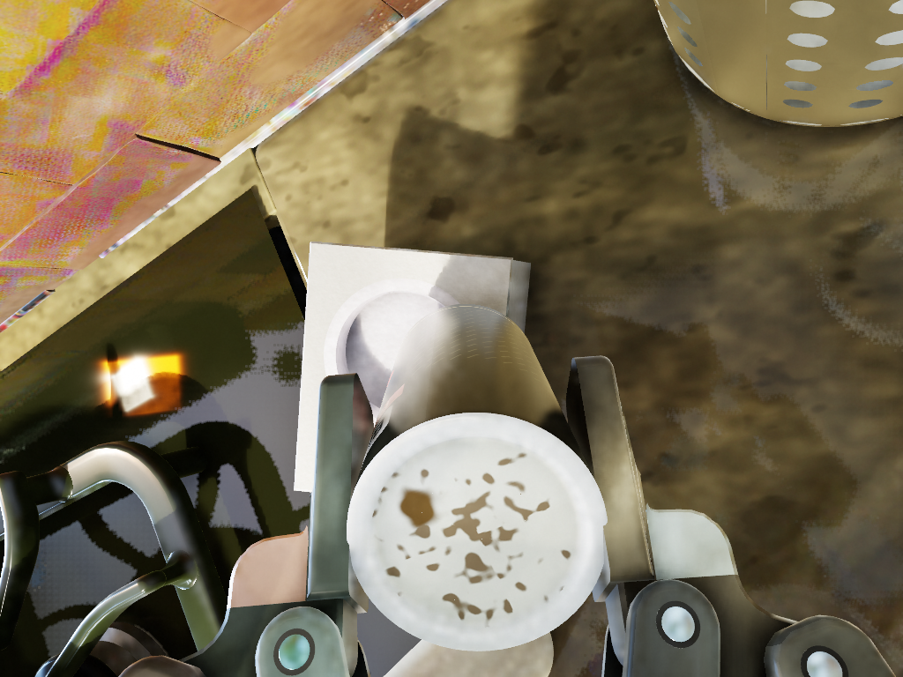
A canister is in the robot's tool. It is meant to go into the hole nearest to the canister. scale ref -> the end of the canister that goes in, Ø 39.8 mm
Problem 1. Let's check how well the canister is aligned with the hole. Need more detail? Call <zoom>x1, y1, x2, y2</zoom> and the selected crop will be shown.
<zoom>220, 190, 670, 640</zoom>
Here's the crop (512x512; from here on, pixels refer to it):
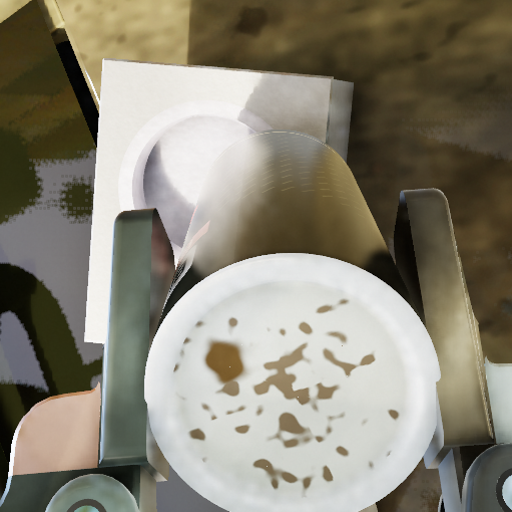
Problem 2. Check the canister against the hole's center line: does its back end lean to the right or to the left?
right
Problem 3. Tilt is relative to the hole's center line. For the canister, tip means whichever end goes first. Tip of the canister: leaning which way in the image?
Left
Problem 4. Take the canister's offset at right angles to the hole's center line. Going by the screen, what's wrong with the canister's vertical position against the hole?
It's low
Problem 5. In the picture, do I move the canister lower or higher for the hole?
Move it higher in the picture.
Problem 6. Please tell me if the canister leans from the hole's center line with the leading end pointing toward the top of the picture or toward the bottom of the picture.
up
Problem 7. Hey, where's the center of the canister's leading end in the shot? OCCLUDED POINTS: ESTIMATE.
(279, 206)
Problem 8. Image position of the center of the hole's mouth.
(207, 190)
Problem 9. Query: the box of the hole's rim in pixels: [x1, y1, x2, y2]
[132, 114, 284, 266]
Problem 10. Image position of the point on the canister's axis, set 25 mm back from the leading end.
(280, 238)
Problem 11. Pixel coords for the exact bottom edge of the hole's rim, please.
(208, 267)
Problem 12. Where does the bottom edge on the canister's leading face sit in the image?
(279, 282)
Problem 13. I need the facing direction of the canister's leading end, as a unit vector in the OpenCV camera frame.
[0.01, -0.23, 0.97]
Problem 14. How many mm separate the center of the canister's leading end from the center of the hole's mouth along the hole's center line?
Hard to tell when looking along the axis: probably 0 to 17 mm. A side view would help.
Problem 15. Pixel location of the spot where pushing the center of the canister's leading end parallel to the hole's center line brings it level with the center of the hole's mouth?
(281, 202)
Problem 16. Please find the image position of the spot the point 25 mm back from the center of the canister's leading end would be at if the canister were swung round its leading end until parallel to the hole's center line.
(272, 222)
